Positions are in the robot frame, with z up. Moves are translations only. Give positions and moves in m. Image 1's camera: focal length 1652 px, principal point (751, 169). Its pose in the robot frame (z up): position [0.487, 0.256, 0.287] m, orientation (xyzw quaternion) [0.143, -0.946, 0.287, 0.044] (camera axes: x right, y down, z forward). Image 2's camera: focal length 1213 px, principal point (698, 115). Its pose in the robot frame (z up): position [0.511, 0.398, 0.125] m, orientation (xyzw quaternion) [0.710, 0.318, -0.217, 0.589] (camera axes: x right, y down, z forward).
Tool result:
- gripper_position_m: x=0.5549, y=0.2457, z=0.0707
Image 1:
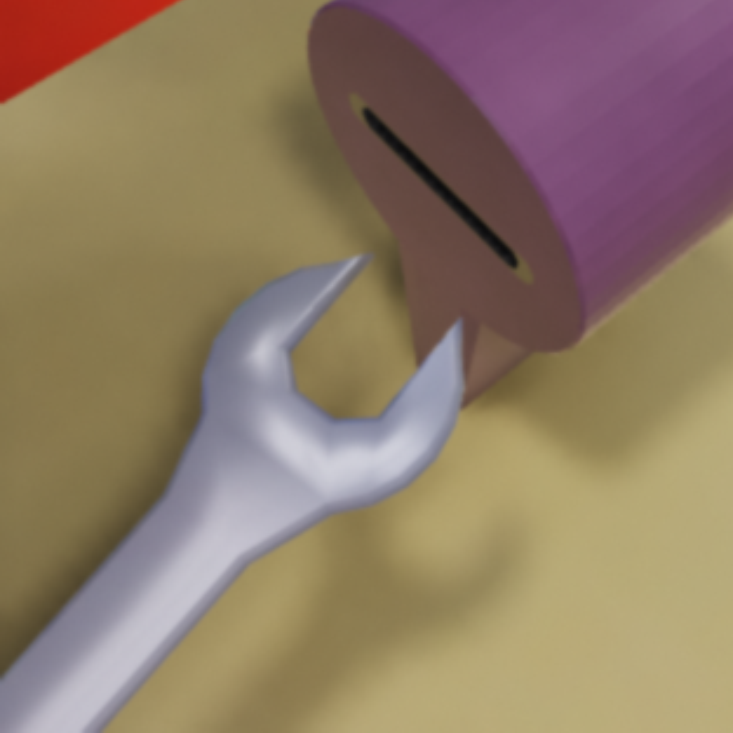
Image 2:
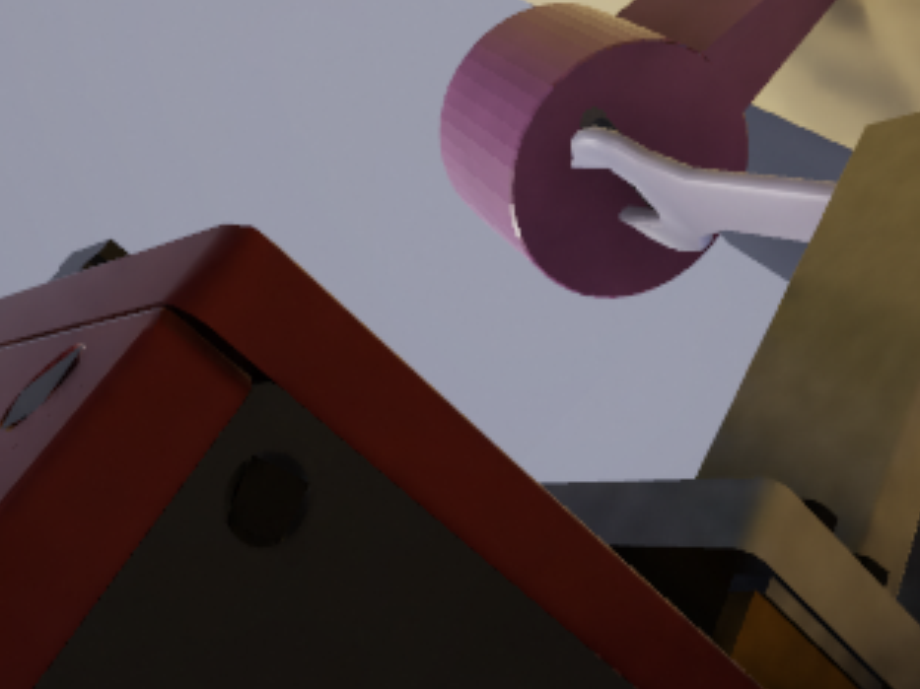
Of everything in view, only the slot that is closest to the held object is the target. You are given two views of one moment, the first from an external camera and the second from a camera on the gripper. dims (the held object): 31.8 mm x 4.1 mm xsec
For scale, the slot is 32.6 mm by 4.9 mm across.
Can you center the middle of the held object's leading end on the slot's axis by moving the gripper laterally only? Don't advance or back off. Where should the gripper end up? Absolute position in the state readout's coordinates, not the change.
x=0.5674, y=0.2386, z=0.0606
